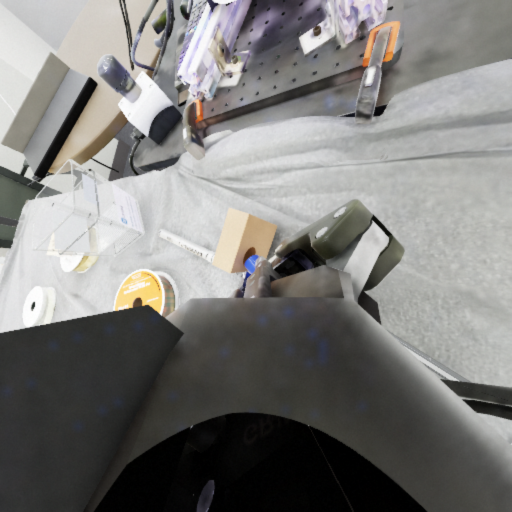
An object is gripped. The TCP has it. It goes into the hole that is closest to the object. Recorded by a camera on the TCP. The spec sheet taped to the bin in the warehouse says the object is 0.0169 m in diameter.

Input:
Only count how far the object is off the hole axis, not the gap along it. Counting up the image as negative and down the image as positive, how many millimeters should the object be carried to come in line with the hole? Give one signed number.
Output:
-2.7 mm

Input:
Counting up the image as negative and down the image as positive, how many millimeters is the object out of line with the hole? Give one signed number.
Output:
+2.7 mm

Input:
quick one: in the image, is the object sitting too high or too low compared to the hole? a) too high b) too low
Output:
b

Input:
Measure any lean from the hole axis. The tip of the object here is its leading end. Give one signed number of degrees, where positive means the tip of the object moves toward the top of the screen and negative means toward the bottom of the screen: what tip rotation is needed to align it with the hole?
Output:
-23
